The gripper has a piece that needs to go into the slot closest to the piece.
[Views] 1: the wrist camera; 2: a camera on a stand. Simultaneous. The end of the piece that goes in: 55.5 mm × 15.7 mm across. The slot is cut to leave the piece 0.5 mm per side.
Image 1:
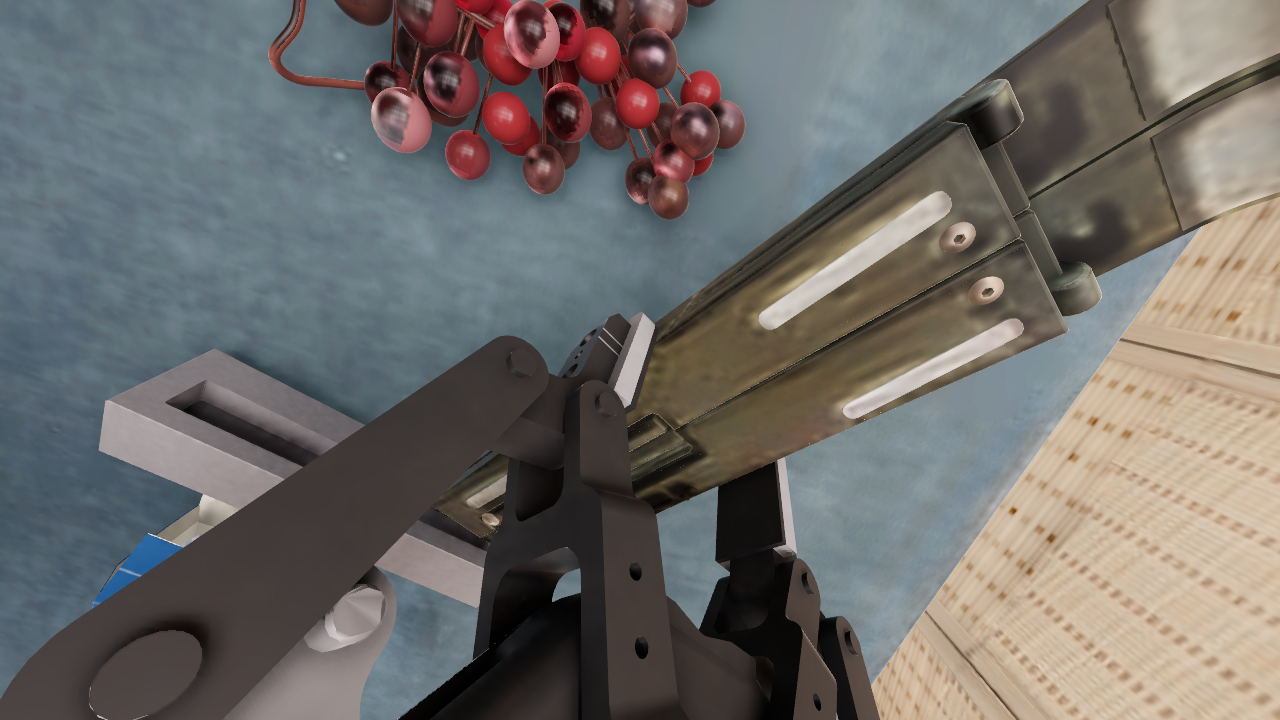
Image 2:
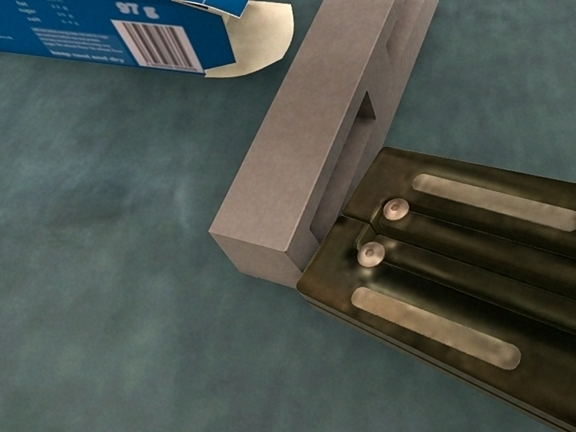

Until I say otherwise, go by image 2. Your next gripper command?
Swing the piece's back end 4° up in the image and 13° farther from the camera, pivoting on its leading end. Turn it 2° counterclockwise, as seen from its back end. Shift the piece 18.5 mm up in the image and 11.5 mm farther from the camera. Then push it straight in.

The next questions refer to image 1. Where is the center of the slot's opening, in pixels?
[439, 510]

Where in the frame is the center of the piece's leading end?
[489, 523]

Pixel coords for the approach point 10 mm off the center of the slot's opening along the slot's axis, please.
[448, 498]

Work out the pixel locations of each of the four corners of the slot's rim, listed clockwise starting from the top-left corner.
[390, 468], [499, 522], [487, 552], [367, 496]

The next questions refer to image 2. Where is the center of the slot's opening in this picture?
[345, 168]

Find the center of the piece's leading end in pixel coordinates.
[348, 225]

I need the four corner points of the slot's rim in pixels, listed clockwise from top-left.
[367, 89], [376, 118], [323, 250], [308, 228]

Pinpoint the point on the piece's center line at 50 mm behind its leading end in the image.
[504, 278]

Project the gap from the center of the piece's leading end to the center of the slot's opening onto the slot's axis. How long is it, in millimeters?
9.6 mm

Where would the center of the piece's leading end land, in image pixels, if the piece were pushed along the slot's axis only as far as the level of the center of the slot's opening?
[321, 219]

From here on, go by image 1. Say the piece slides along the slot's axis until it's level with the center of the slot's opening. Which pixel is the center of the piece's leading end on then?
[479, 534]

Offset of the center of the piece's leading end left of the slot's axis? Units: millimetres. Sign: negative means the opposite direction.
-21.7
